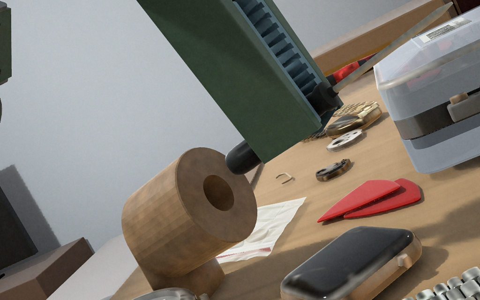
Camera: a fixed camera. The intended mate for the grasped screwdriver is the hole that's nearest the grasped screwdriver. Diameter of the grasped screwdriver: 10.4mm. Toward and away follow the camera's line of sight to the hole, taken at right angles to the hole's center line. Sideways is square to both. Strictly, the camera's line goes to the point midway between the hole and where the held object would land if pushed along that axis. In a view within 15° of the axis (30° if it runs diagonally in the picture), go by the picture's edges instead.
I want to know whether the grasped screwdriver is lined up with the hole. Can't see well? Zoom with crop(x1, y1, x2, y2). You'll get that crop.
crop(170, 130, 270, 230)
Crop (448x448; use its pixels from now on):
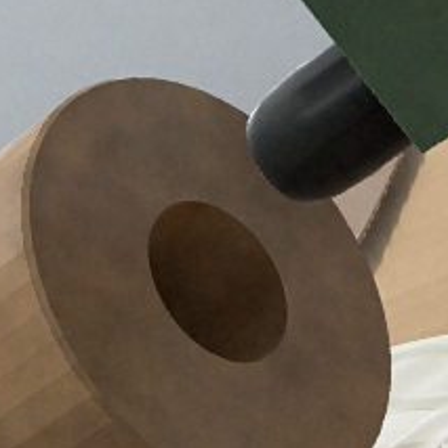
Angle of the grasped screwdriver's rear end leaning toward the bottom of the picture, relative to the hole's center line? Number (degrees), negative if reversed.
-1
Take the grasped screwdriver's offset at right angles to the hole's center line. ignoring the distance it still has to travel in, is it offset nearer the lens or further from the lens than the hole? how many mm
further from the lens, 2.7 mm
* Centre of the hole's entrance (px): (219, 280)
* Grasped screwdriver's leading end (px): (283, 159)
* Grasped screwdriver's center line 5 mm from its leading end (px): (323, 129)
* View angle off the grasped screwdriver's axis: 52°
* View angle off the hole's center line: 50°
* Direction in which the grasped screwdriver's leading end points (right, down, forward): [-0.63, 0.49, 0.60]
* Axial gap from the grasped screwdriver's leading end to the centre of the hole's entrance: 1.06 cm
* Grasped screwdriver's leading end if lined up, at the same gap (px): (303, 223)
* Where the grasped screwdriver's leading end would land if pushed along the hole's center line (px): (201, 218)
